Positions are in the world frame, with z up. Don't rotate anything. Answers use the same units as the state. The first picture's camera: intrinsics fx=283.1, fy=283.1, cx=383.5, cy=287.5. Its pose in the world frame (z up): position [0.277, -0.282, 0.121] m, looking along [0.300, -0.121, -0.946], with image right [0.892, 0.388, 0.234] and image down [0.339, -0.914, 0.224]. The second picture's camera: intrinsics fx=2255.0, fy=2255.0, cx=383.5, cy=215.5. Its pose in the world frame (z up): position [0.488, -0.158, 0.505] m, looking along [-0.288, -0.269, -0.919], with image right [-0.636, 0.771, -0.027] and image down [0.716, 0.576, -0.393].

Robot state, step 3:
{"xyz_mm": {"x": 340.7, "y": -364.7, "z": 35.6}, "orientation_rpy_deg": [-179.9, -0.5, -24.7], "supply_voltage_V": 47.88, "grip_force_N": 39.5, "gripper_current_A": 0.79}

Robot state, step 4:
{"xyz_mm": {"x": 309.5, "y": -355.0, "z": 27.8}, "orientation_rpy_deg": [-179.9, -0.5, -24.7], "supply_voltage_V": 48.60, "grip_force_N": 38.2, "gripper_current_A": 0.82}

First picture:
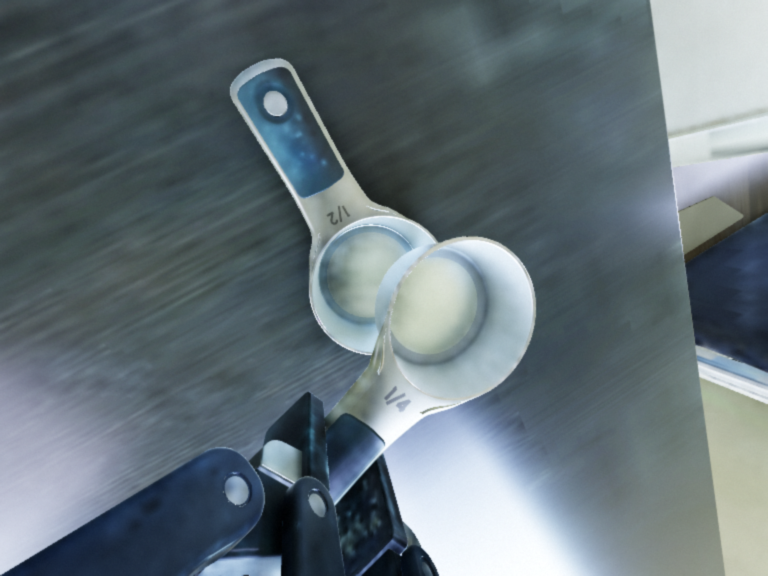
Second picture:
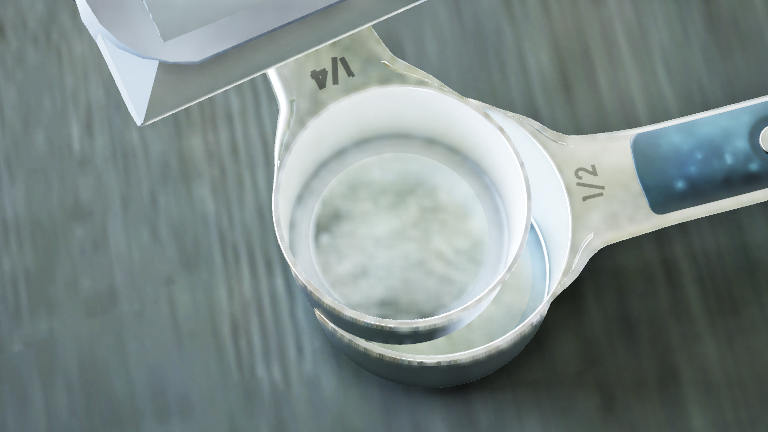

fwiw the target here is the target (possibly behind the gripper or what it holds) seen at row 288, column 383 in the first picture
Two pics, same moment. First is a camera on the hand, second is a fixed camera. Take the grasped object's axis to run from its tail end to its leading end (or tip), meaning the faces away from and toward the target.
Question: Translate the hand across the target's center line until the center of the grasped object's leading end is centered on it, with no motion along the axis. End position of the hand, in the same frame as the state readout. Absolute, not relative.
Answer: {"x": 293.7, "y": -358.7, "z": 27.8}

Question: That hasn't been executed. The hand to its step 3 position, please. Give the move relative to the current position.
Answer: {"x": 31.2, "y": -9.7, "z": 7.8}
